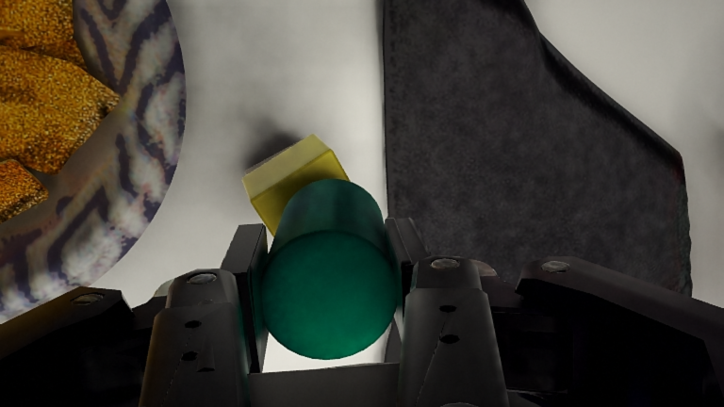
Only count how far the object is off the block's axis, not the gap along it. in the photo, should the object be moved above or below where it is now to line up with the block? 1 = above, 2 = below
1
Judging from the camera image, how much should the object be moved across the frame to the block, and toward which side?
2.6 mm toward the left
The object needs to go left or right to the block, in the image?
Left
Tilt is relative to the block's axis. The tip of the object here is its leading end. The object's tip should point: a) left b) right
a
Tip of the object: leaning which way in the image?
Right
